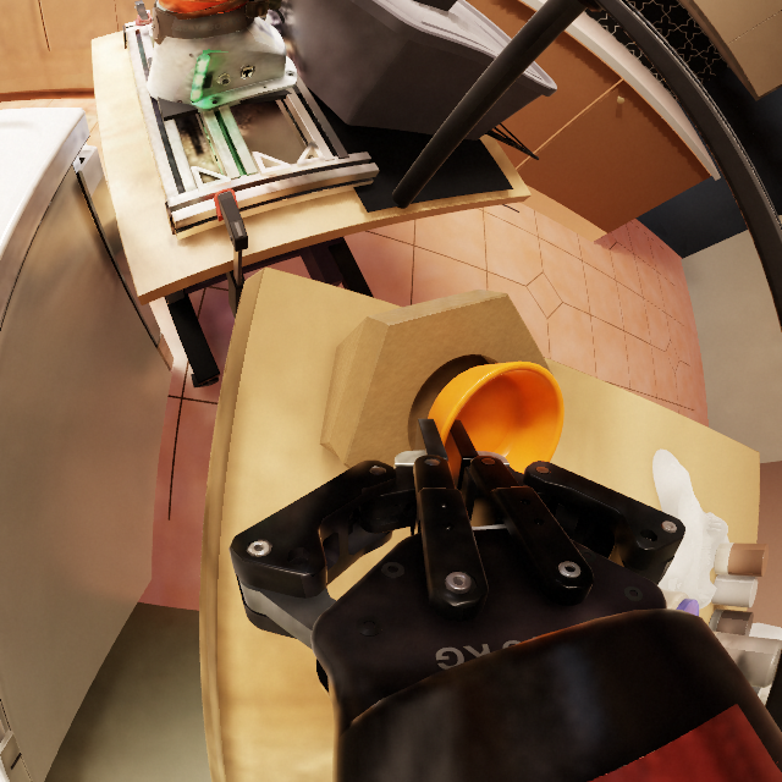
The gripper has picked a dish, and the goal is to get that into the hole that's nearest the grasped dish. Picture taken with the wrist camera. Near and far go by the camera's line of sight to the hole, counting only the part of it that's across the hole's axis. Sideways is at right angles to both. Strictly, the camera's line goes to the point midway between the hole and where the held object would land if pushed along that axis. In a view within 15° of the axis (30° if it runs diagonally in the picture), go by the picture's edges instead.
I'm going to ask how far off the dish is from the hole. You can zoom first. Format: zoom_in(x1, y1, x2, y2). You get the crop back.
zoom_in(290, 310, 530, 550)
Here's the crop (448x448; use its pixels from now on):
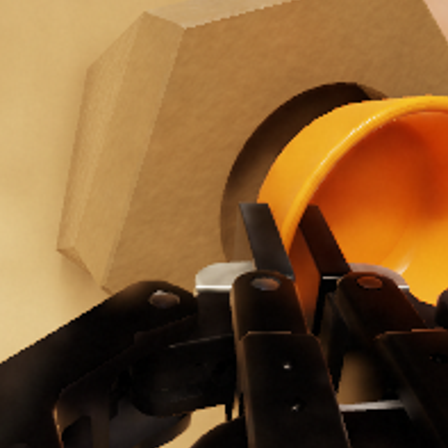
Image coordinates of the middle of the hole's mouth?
(327, 200)
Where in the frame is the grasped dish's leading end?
(344, 207)
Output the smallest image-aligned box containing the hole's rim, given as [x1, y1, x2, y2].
[219, 82, 418, 306]
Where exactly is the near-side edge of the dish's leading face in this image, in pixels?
(271, 160)
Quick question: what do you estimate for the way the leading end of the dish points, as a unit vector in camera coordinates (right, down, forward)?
[-0.40, -0.32, 0.86]
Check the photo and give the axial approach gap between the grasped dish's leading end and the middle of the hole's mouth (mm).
18 mm
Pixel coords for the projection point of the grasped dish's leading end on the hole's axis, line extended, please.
(362, 223)
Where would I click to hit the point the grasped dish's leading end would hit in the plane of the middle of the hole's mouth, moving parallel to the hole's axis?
(310, 185)
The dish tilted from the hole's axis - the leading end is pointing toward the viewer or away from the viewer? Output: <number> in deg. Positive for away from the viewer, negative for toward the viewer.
-1
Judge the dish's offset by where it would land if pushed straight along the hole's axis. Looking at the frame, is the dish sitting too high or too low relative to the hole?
Too high
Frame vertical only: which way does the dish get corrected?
Toward the bottom
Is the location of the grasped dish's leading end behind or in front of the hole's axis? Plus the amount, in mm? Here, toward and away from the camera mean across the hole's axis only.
In front, 9 mm
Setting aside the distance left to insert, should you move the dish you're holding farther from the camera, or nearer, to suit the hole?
Farther
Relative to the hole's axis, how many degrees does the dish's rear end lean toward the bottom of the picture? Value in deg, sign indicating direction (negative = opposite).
1
